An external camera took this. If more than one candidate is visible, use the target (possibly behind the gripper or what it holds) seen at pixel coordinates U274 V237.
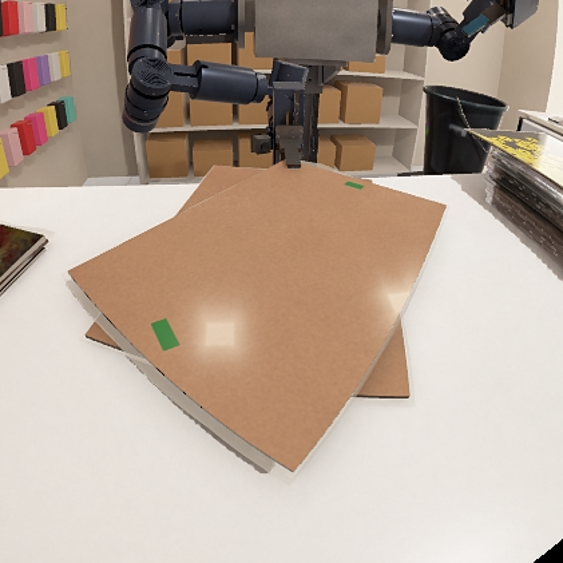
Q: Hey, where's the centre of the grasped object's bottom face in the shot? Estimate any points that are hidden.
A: (293, 241)

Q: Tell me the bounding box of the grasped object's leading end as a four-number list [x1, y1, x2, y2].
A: [64, 158, 450, 481]

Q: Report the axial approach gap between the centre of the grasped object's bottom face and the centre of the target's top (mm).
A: 12 mm

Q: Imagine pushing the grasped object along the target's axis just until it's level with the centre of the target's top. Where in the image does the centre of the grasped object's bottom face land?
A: (292, 252)

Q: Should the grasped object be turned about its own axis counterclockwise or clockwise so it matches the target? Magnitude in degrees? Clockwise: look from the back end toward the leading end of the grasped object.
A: counterclockwise, 27°

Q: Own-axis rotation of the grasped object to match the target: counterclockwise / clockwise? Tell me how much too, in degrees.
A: counterclockwise, 27°

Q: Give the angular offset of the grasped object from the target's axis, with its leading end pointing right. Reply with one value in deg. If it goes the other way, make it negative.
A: 1

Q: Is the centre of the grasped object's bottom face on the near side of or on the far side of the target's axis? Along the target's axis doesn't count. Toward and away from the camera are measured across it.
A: near side

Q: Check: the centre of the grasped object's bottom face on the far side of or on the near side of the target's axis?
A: near side

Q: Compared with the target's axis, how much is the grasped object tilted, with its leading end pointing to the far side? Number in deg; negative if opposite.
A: -1

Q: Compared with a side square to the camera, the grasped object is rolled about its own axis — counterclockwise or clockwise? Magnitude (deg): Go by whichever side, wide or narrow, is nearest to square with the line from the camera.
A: clockwise, 31°
